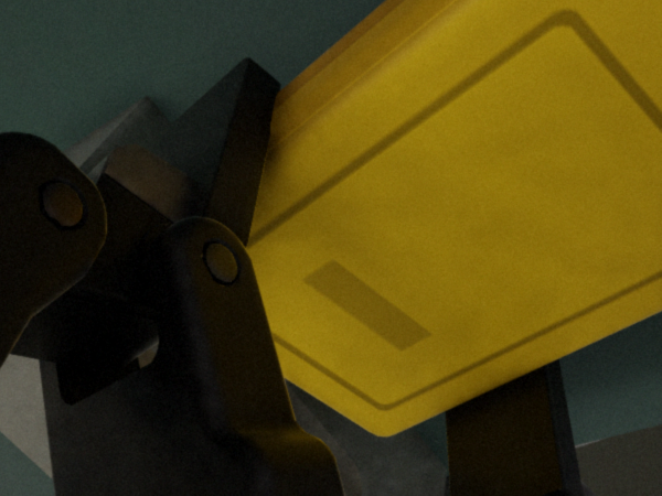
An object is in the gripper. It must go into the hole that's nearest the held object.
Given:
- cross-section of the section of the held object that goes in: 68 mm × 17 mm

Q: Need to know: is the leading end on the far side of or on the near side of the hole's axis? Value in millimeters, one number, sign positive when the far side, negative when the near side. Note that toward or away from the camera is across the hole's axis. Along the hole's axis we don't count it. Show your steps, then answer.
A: Leading end at [262, 338], hole at [258, 404]
Gap along the axis ≈ 9.8 mm
Pushed straight in, it lands at [224, 353]
Its miss has a component of 13.8 px to the near side
Scale that way ≈ 3.06 px/mm
Offset = 13.8 / 3.06 = 4.5 mm
So: -4.5
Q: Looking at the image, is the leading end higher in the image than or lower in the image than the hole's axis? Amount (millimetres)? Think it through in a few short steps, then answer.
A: Leading end at [262, 338], hole at [258, 404]
Gap along the axis ≈ 9.8 mm
Pushed straight in, it lands at [224, 353]
Its miss has a component of 59.6 px toward the top of the picture
Scale that way ≈ 5.07 px/mm
Offset = 59.6 / 5.07 = 11.8 mm
So: 11.8 mm higher
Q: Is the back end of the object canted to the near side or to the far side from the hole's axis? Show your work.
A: If it were straight, the object would be seen about 55° from end-on
It's seen about 51° from end-on
Its back end leans 55 - 51 = 4° to the near side, so its leading end points to the far side
So: Near side
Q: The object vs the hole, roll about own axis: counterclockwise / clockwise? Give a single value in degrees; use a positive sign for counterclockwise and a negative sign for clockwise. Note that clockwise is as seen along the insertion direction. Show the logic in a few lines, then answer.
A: Across its leading end, its midline runs from [123, 246] to [377, 413]
Matched to the hole, that would run from [136, 222] to [374, 440]
So it's rolled about 12° counterclockwise
So: 12
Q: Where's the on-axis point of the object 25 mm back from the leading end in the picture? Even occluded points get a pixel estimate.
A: [357, 279]
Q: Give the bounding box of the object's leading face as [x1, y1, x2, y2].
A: [113, 219, 378, 442]
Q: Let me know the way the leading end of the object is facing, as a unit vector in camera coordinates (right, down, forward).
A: [-0.69, 0.48, 0.53]
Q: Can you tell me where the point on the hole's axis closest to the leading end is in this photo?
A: [296, 390]
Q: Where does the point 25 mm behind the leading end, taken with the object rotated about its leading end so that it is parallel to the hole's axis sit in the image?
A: [371, 293]
